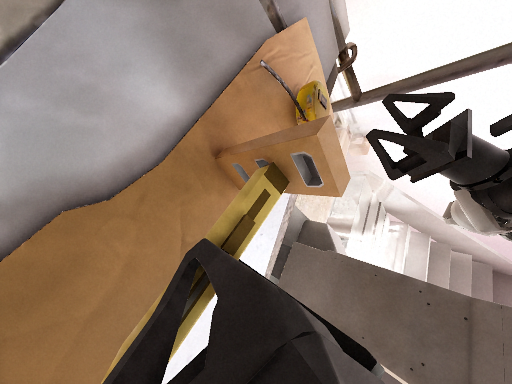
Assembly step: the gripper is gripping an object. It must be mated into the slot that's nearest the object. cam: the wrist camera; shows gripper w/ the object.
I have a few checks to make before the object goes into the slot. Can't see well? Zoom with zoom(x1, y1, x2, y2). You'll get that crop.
zoom(180, 120, 330, 270)
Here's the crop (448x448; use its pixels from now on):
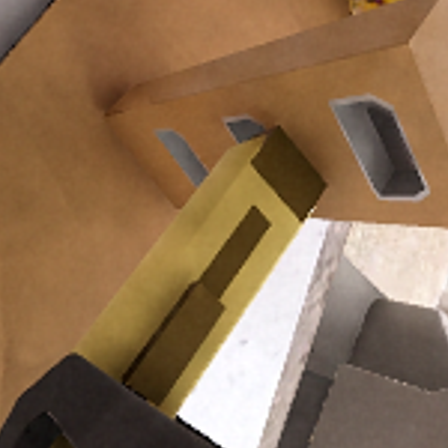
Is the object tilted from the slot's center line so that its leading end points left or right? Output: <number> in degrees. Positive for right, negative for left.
-1
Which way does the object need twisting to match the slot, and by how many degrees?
Clockwise, 11°
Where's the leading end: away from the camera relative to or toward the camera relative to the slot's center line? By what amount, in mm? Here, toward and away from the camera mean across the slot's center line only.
toward, 8.5 mm
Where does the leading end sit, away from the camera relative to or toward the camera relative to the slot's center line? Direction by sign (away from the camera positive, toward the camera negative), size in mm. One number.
-8.5
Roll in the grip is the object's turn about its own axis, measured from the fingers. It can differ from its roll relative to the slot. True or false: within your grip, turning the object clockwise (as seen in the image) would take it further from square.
False
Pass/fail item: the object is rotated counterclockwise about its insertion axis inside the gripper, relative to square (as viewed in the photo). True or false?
True
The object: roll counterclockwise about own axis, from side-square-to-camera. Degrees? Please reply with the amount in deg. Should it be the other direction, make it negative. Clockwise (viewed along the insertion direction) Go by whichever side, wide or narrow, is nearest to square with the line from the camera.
-24
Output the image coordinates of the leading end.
(289, 160)
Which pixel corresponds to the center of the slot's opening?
(265, 158)
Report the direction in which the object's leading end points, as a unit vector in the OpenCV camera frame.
[0.54, -0.72, 0.43]
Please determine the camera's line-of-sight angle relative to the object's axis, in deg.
55 deg
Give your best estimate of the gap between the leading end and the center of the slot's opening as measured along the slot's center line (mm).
1.2 mm
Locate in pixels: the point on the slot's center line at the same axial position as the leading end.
(263, 161)
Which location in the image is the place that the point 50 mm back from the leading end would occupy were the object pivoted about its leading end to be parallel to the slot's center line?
(181, 302)
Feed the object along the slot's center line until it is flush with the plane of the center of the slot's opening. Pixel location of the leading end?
(291, 157)
